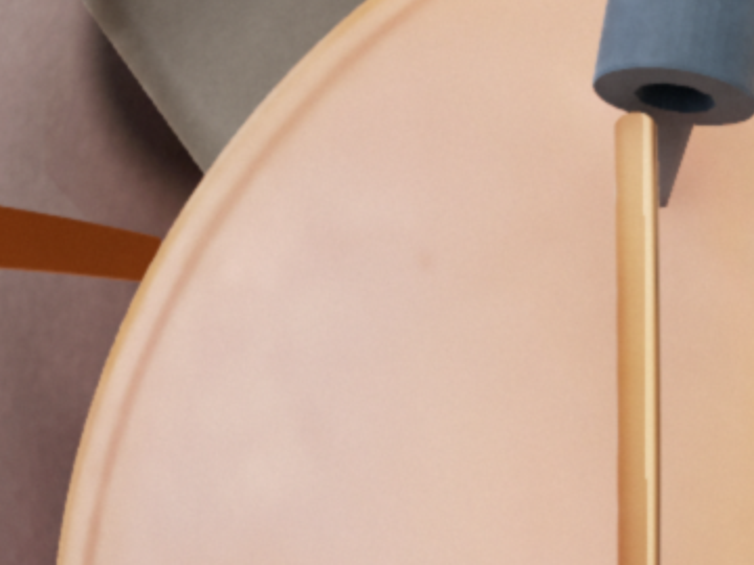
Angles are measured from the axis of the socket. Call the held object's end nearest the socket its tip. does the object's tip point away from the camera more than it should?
yes
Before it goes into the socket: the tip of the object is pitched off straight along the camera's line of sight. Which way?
Away from the lens
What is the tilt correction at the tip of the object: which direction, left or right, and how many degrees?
Right, 8°
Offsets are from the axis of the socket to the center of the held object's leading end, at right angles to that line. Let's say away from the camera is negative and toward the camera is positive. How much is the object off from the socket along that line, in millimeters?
-6.2 mm
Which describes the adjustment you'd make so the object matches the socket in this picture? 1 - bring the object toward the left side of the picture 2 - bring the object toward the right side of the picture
2
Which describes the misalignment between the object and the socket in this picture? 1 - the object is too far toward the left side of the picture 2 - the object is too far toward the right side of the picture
1
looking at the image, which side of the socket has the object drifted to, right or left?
left
